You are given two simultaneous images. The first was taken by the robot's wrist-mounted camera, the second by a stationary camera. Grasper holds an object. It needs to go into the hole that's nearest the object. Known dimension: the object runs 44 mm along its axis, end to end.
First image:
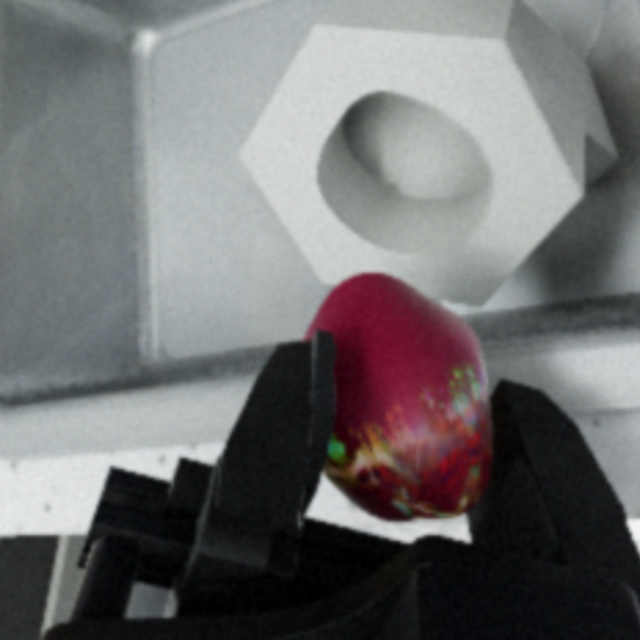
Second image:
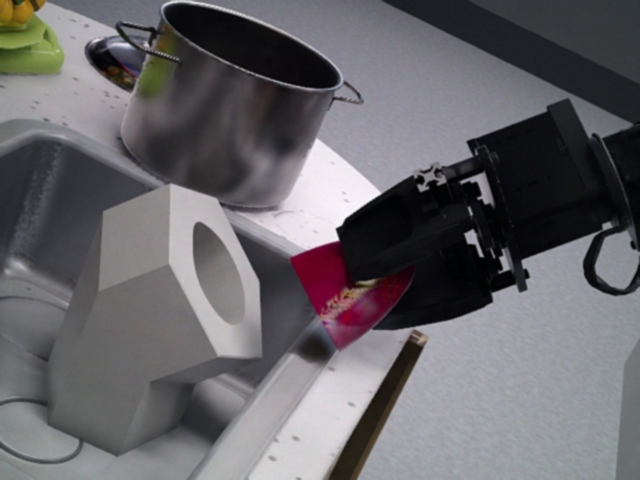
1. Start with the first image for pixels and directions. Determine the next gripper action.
Tilt the object's rear end 12° left and 15° away from the camera, pivoting on its leading end. Shift the object 9.7 mm left and 24.2 mm towards the camera. Then push it straight in.
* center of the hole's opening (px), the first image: [403, 176]
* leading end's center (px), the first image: [388, 358]
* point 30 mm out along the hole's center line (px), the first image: [376, 247]
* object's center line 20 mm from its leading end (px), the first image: [395, 414]
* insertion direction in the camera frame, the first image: [0.23, -0.47, 0.85]
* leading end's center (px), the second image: [314, 305]
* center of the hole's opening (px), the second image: [218, 273]
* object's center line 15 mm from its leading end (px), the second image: [347, 287]
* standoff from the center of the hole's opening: 34.8 mm
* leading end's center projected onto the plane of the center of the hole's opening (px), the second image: [239, 333]
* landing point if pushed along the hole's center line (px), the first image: [415, 264]
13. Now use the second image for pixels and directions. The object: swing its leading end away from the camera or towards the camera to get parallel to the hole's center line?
away
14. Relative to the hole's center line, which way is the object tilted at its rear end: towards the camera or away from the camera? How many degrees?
17° away
